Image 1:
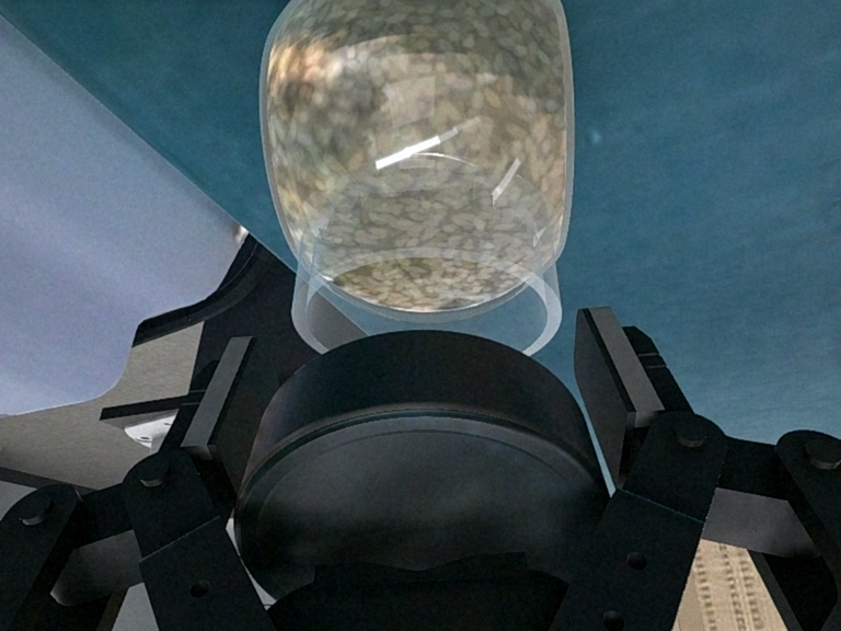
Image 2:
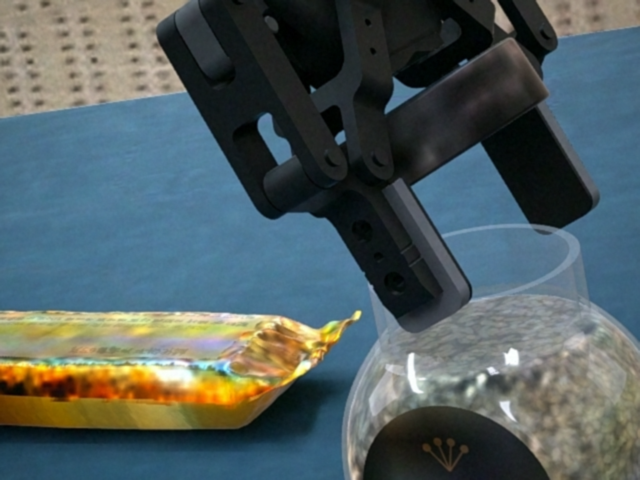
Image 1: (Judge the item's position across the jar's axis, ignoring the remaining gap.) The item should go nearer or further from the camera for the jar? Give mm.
Further, 0.6 mm.
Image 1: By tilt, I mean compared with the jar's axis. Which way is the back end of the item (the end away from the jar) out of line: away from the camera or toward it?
Toward it
